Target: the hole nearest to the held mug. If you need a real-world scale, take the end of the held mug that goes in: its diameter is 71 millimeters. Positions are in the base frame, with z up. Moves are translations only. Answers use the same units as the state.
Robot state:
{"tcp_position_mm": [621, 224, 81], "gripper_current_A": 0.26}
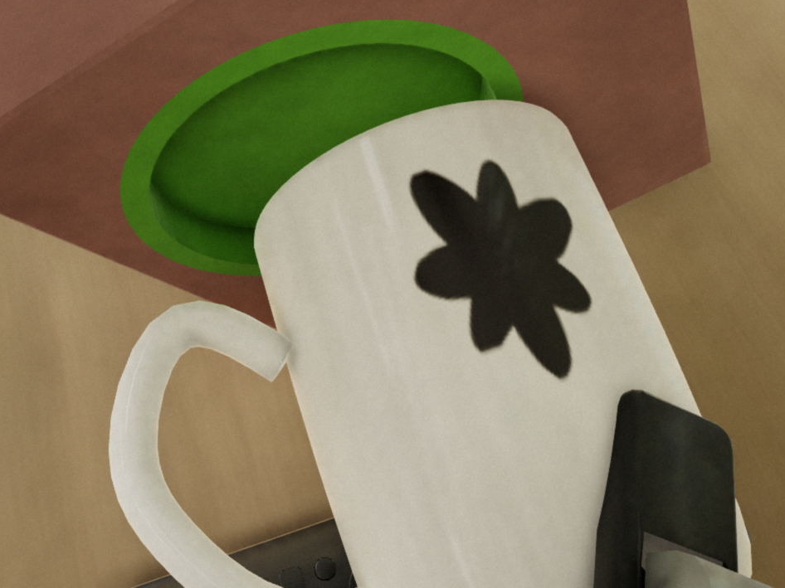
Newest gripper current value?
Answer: 0.26 A
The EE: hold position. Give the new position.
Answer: [621, 224, 81]
